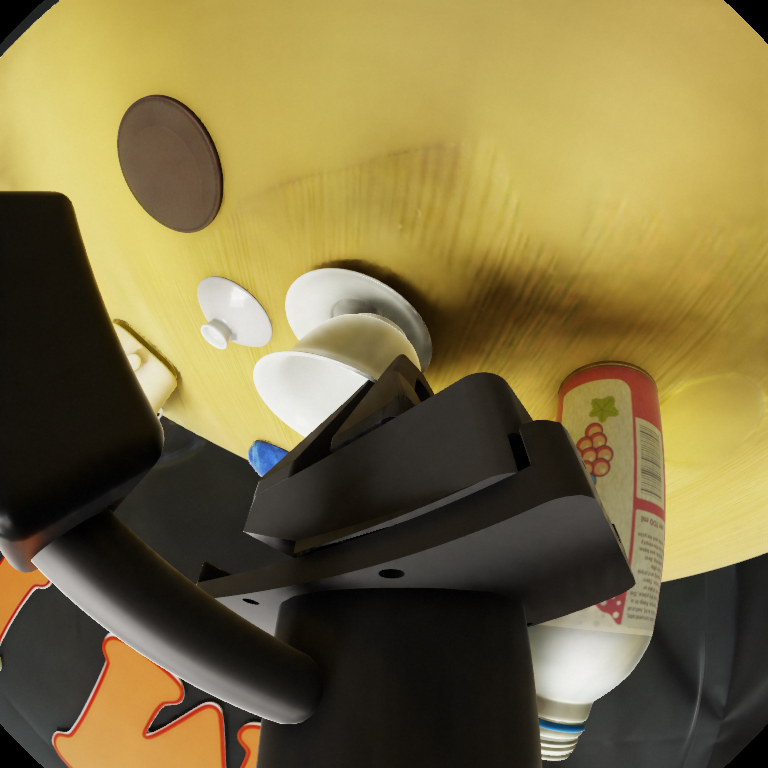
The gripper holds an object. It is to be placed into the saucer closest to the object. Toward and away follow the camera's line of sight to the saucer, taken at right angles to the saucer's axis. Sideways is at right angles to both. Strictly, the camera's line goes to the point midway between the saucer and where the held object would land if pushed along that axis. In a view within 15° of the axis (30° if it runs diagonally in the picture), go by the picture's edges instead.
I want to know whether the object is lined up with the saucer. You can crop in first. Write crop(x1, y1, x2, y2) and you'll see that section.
crop(240, 100, 640, 500)
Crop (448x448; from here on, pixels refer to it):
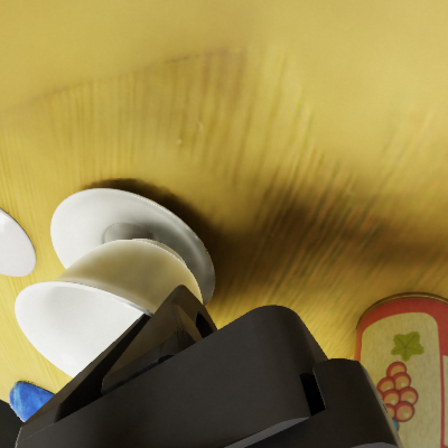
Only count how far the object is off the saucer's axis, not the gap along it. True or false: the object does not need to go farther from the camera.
False
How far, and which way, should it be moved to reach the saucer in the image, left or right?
11.7 mm left
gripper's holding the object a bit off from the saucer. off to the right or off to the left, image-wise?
to the right
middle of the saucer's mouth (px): (127,263)
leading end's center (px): (152,266)
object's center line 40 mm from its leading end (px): (119,333)
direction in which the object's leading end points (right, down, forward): [0.34, -0.77, 0.54]
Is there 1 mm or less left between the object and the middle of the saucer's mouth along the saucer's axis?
no
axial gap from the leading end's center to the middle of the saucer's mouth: 5.8 mm
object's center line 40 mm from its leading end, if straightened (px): (118,333)
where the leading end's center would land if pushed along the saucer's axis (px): (157,258)
